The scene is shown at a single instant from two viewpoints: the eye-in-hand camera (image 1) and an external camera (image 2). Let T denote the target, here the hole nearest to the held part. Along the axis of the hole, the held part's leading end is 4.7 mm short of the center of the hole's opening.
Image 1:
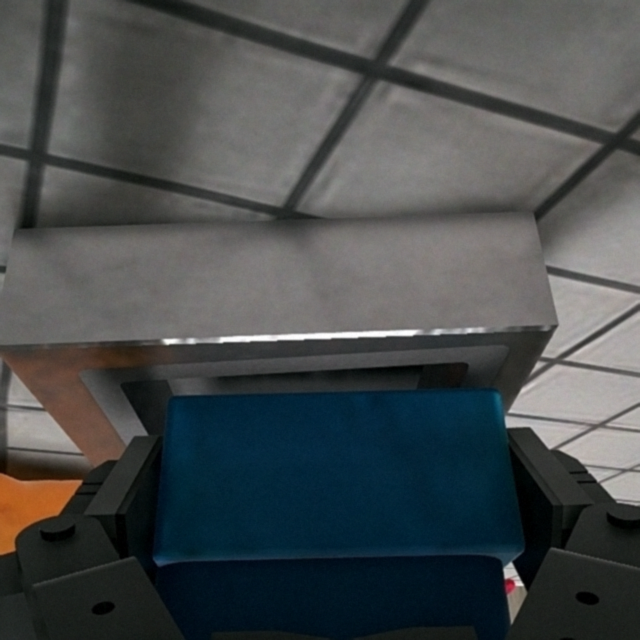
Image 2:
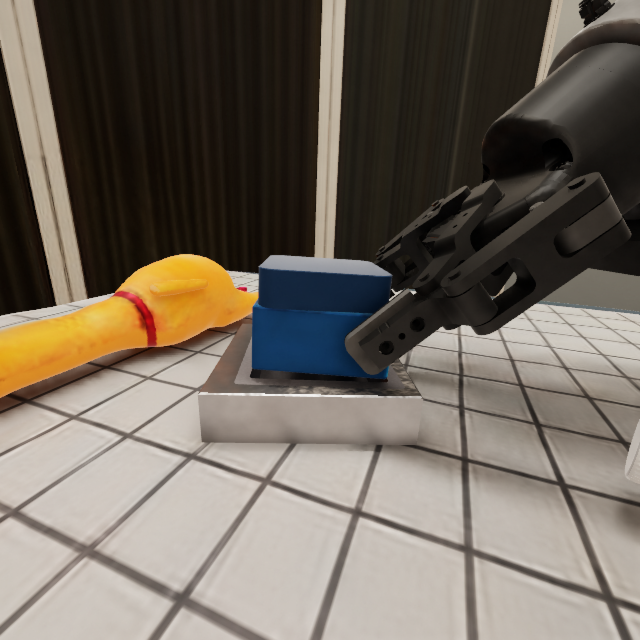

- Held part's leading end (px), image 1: (327, 450)
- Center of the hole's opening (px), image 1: (298, 433)
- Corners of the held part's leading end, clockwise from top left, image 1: (163, 386), (500, 385), (441, 494), (201, 497)
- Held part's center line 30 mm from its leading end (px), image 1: (330, 583)
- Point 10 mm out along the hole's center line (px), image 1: (299, 474)
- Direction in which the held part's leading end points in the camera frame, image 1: [-0.02, -0.86, 0.52]
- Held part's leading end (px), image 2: (318, 350)
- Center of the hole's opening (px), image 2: (316, 353)
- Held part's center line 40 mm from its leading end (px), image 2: (323, 281)
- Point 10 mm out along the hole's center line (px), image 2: (316, 337)
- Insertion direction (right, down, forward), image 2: [-0.04, 0.95, 0.30]
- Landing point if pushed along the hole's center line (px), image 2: (317, 357)
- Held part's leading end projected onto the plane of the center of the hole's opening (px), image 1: (326, 431)
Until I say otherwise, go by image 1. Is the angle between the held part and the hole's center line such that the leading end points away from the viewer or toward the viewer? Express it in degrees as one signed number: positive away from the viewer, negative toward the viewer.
+2
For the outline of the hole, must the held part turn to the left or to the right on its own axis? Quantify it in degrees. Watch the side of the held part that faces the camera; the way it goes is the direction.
Left, 2°
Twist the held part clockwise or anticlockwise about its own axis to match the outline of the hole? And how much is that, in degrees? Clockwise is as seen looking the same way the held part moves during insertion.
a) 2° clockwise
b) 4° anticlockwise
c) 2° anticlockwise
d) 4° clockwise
c
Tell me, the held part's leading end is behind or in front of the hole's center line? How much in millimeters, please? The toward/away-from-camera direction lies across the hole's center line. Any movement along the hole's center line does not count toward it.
In front, 0.8 mm
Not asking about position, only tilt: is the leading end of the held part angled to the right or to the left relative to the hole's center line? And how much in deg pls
Right, 1°
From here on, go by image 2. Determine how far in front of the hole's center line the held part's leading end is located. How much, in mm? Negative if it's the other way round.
+6.7
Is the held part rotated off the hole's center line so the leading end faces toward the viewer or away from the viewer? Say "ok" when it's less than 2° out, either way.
ok
